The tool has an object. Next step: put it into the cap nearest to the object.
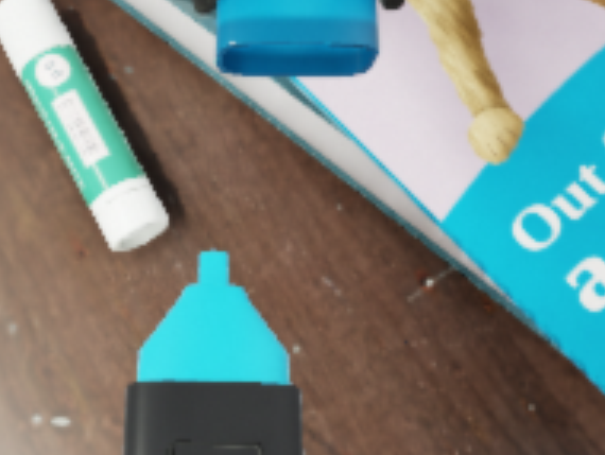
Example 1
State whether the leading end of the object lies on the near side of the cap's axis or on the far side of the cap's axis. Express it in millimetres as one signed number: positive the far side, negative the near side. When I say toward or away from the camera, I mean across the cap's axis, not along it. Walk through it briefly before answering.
Leading end at (213, 250), cap at (296, 60)
Gap along the axis ≈ 31.4 mm
Pushed straight in, it lands at (212, 70)
Its miss has a component of 7.0 px to the far side
Scale that way ≈ 2.47 px/mm
Offset = 7.0 / 2.47 = 2.8 mm
So: +2.8

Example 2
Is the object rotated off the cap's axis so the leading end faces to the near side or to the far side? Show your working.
If it were straight, the object would be seen about 77° from end-on
It's seen about 62° from end-on
Its rear end leans 77 - 62 = 15° to the near side, so its leading end points to the far side
So: Far side

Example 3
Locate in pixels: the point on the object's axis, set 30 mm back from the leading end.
(212, 423)

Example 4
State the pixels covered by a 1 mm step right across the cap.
6.0

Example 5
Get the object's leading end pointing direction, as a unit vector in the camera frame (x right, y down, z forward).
[0.01, -0.92, 0.40]

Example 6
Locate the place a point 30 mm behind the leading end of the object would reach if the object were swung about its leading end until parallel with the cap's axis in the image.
(215, 432)
